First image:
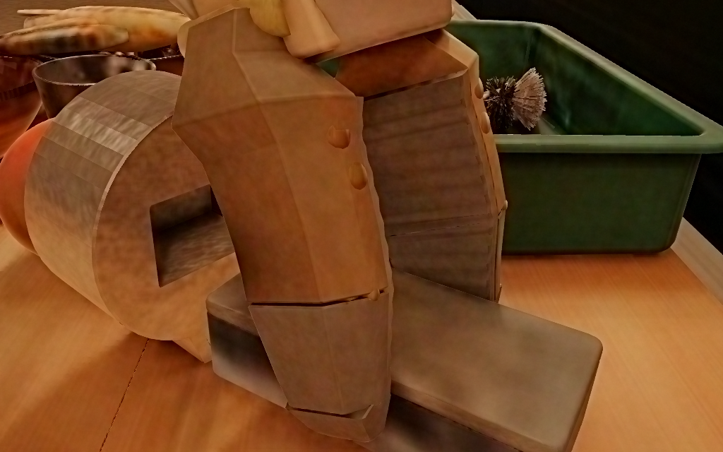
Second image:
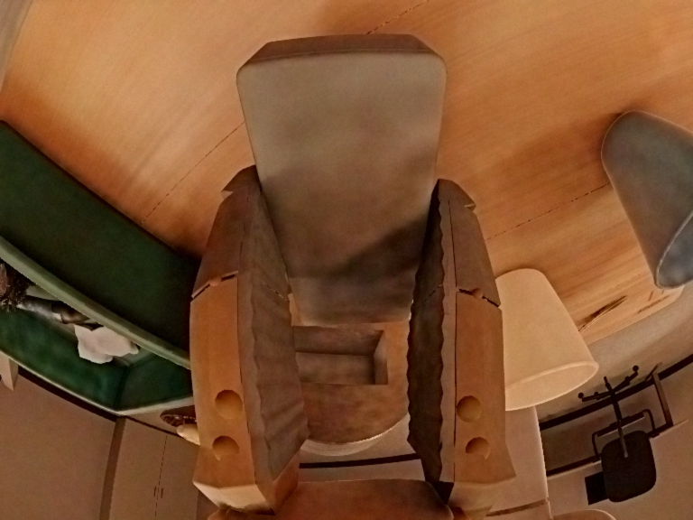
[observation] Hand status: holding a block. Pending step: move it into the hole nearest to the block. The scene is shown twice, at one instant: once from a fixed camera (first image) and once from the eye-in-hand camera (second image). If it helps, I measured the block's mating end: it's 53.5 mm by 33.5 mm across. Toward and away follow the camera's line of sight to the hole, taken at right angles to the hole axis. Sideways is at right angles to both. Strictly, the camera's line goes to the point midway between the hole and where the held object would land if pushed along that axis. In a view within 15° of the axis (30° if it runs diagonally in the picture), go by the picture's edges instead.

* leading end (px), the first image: (252, 299)
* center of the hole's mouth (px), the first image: (213, 223)
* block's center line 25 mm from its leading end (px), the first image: (306, 320)
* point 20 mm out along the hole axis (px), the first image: (247, 240)
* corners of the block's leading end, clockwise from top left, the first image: (201, 296), (291, 233), (293, 301), (210, 370)
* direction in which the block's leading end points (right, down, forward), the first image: [-0.86, -0.27, 0.43]
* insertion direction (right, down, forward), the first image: [-0.77, -0.34, 0.54]
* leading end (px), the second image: (354, 297)
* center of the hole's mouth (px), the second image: (338, 354)
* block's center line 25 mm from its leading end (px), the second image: (353, 267)
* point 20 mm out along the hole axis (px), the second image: (341, 338)
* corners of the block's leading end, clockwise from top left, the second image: (307, 275), (399, 271), (406, 322), (304, 327)
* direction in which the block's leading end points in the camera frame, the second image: [0.05, 0.66, 0.75]
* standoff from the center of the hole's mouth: 28 mm
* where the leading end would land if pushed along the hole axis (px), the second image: (348, 325)
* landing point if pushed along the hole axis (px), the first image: (205, 271)
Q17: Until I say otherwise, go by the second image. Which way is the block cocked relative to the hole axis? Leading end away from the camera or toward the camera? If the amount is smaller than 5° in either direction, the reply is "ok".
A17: ok
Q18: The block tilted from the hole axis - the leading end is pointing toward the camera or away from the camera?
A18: away
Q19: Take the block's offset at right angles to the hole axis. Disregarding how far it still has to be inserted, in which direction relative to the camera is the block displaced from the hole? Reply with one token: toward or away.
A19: away
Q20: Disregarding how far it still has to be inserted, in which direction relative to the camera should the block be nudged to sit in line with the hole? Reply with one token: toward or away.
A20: toward
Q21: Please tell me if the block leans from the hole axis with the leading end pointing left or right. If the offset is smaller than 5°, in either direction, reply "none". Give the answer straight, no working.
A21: right
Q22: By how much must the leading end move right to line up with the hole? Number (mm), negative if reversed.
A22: -2
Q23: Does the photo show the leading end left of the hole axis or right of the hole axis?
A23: right
